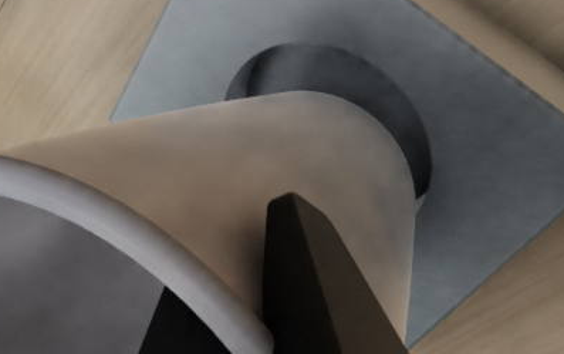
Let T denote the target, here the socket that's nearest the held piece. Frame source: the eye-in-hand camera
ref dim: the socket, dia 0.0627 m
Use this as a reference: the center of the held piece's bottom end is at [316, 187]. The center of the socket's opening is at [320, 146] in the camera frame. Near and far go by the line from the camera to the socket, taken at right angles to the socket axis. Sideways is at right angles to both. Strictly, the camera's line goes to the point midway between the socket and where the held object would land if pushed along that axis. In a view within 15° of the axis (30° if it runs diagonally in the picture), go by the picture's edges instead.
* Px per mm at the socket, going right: 3.6
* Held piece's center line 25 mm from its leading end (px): [280, 224]
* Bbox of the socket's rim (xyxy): [222, 42, 431, 243]
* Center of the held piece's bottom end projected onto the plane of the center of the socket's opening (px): [325, 174]
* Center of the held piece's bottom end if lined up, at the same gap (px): [310, 158]
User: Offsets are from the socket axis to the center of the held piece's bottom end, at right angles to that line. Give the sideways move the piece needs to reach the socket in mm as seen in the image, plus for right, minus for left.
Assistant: -6 mm
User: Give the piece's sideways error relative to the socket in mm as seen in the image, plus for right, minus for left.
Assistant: +6 mm
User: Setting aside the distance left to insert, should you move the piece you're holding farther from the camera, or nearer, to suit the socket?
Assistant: Nearer
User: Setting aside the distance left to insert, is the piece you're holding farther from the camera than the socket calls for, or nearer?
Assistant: Farther
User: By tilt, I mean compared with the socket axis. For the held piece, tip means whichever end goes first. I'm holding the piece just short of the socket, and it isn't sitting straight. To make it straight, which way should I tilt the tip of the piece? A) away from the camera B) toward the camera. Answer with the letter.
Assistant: B
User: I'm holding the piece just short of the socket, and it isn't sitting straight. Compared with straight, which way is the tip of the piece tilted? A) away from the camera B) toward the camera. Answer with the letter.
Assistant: A
